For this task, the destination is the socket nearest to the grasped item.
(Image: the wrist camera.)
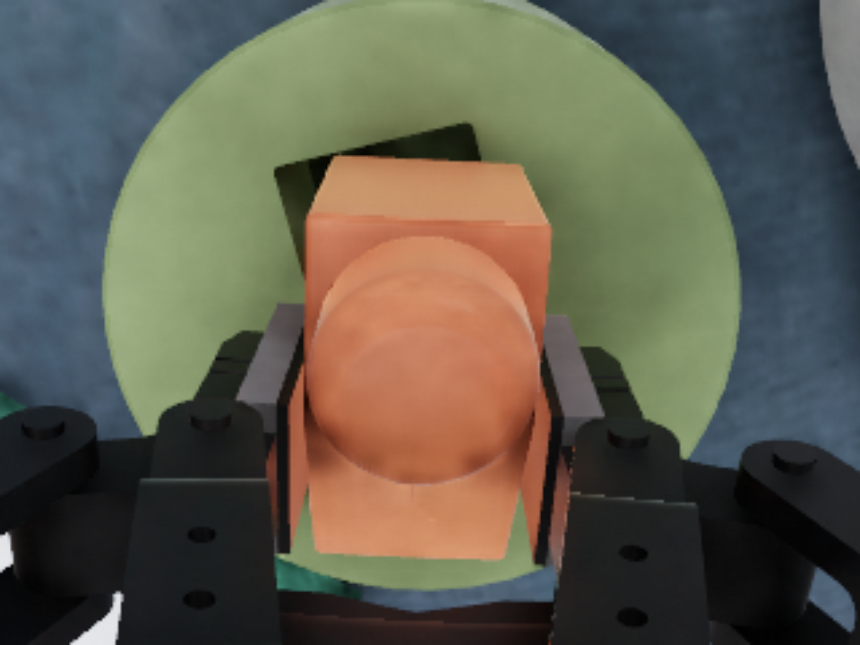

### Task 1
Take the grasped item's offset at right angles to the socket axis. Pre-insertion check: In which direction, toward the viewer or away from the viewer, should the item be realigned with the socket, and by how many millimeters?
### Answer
Toward the viewer, 2.0 mm

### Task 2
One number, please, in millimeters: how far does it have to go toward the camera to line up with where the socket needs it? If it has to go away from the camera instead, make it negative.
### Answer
+2.0 mm
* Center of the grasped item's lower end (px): [420, 342]

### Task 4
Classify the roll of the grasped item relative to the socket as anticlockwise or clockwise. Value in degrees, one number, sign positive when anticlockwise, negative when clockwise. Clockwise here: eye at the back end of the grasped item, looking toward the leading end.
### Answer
-16

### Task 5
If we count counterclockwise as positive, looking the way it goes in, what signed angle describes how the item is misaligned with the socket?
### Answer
-16°
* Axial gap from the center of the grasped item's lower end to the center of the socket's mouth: 1.4 mm
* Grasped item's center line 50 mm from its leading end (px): [412, 492]

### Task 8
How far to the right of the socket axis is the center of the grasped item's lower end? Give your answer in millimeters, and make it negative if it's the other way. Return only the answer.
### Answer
0.4

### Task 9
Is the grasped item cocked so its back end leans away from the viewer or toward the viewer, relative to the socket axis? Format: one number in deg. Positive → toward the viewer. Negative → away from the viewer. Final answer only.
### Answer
1
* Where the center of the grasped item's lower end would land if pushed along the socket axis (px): [420, 339]
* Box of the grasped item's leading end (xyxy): [327, 154, 525, 505]
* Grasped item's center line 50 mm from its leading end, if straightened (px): [410, 498]
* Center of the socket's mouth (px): [419, 328]
